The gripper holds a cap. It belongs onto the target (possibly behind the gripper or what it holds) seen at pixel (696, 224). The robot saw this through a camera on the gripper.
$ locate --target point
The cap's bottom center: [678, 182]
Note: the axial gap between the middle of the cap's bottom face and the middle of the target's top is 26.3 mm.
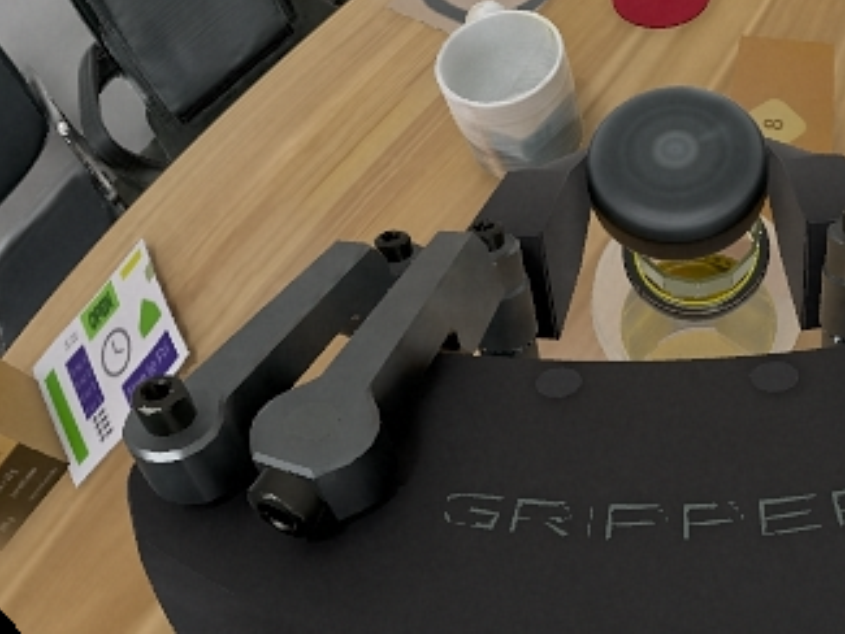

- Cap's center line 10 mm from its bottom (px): [676, 158]
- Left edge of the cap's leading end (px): [590, 185]
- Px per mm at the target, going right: 3.8
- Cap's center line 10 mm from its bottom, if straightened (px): [676, 158]
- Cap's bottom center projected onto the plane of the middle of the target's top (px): [682, 232]
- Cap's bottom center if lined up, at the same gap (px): [694, 172]

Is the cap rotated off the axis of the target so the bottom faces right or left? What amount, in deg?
1 deg right

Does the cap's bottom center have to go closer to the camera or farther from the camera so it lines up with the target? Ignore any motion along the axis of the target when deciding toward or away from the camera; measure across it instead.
Farther

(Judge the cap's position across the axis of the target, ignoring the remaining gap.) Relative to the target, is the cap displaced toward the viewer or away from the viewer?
Toward the viewer
